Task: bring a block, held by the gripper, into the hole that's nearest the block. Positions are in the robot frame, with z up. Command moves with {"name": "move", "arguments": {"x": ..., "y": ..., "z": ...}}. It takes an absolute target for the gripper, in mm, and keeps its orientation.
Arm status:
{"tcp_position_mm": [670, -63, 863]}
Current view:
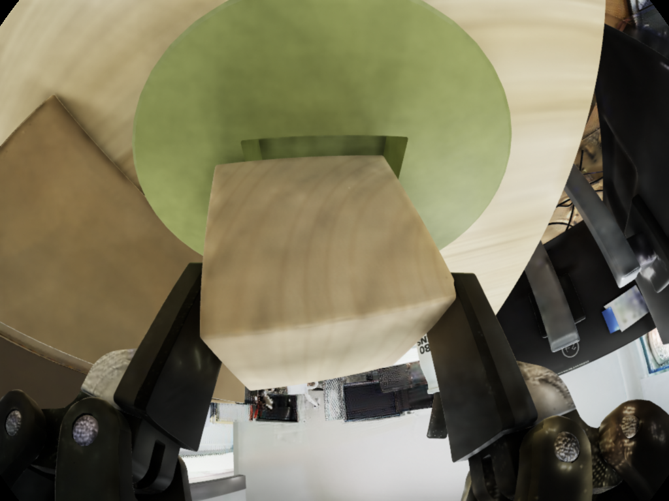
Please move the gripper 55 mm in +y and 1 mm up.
{"name": "move", "arguments": {"x": 670, "y": -8, "z": 864}}
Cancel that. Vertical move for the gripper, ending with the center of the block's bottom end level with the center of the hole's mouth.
{"name": "move", "arguments": {"x": 670, "y": -63, "z": 855}}
